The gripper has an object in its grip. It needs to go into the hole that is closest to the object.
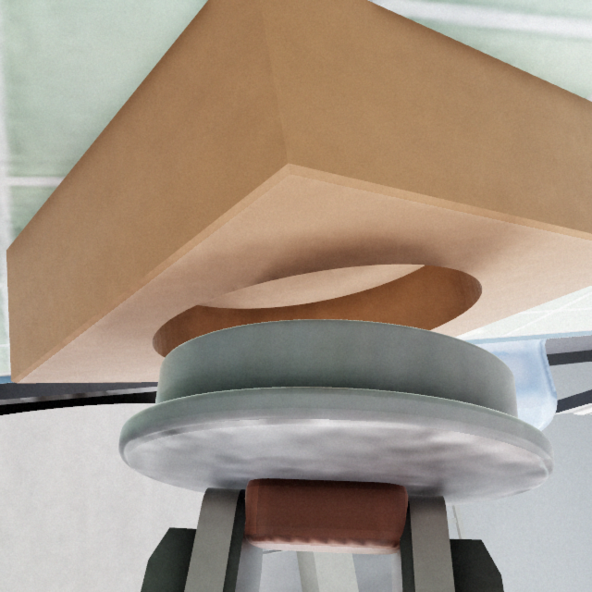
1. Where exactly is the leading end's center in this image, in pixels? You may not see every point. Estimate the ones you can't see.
(334, 385)

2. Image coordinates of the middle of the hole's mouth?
(317, 325)

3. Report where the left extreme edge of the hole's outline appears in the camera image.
(158, 353)

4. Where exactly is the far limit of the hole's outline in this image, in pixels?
(324, 359)

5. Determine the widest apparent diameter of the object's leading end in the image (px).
353 px

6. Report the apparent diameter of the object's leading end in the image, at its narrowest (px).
110 px

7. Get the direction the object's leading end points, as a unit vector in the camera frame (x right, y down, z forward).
[0.05, -0.91, 0.42]

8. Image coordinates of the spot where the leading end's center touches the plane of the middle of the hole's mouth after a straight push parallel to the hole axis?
(317, 289)

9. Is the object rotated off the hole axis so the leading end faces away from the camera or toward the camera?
away

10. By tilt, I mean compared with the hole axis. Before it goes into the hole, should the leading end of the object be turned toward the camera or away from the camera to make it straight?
toward

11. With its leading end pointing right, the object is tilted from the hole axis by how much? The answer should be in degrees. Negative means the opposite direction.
+11

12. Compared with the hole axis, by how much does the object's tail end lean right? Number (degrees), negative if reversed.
-11

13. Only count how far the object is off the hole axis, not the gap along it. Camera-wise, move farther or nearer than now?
Farther

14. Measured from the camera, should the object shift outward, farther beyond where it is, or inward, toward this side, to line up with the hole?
Outward
